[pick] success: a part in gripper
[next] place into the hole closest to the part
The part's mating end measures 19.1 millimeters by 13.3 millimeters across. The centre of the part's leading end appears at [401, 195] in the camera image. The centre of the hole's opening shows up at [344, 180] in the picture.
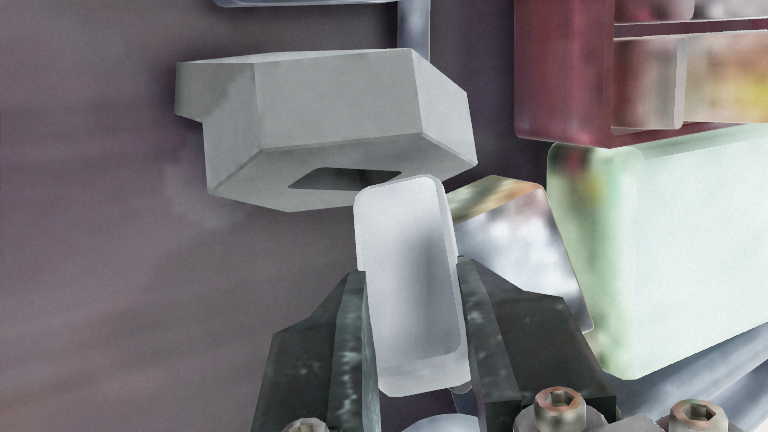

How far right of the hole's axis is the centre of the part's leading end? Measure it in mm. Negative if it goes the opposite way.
12.3
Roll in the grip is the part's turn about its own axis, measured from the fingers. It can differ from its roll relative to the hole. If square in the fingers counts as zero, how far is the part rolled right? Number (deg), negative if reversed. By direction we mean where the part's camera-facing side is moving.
-8
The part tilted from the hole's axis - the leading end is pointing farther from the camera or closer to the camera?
Farther
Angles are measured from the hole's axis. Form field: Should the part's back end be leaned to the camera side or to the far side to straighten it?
The back end should be leaned 23° to the far side.
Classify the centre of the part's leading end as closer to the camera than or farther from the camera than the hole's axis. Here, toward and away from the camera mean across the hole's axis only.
Closer
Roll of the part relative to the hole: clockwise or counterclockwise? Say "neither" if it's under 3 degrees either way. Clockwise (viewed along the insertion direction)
Counterclockwise
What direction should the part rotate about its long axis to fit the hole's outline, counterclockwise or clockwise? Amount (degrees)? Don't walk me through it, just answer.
43 degrees clockwise
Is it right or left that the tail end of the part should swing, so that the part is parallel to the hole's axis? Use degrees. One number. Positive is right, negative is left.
1
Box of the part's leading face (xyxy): [355, 168, 444, 220]
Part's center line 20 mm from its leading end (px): [412, 276]
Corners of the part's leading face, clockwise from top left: [355, 185], [434, 168], [444, 204], [371, 220]
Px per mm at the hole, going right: 4.2
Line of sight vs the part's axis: 54 degrees
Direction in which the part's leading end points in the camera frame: [-0.09, -0.82, 0.57]
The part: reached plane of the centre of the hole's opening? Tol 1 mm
No
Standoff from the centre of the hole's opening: 9.1 mm
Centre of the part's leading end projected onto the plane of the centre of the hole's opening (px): [396, 154]
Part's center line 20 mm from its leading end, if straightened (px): [413, 288]
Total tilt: 23 degrees
